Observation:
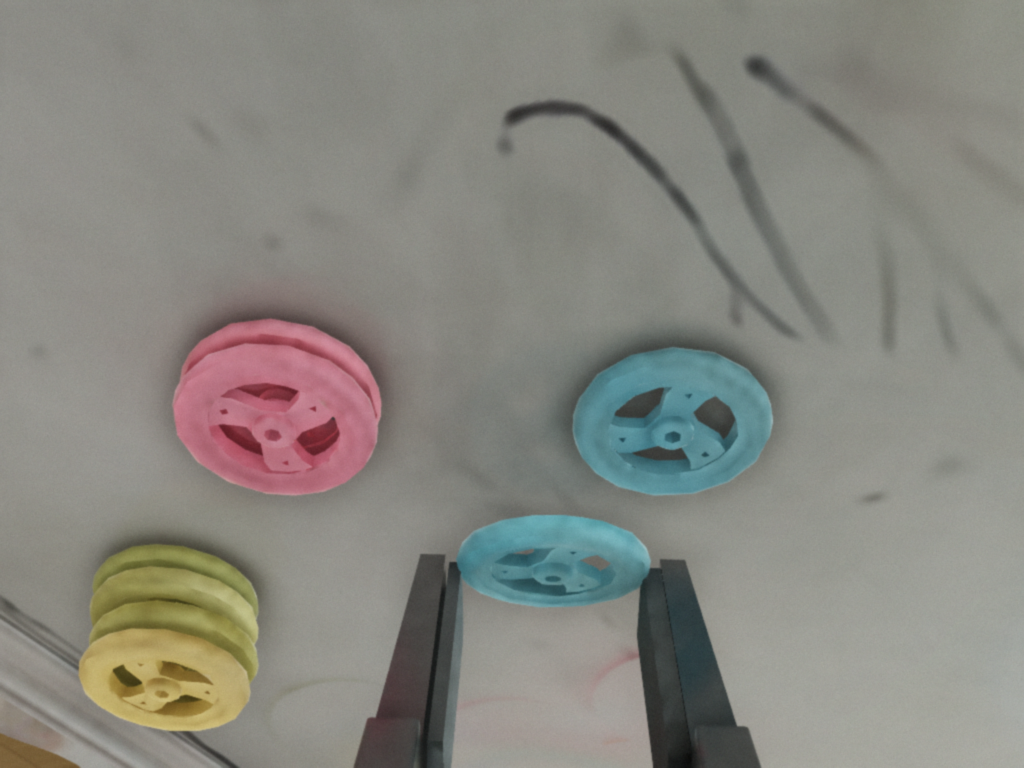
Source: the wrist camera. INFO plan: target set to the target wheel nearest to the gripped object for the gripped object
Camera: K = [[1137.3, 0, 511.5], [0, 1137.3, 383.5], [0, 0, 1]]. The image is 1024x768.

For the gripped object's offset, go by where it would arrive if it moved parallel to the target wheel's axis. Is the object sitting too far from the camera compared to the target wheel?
Yes

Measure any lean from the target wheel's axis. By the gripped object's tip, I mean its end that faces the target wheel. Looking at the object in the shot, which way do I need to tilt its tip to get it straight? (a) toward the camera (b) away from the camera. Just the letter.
b

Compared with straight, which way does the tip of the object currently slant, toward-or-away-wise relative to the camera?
Toward the camera

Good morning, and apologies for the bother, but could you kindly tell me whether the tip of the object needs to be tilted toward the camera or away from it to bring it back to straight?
Away

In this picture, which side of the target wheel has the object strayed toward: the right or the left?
It has strayed toward the left.
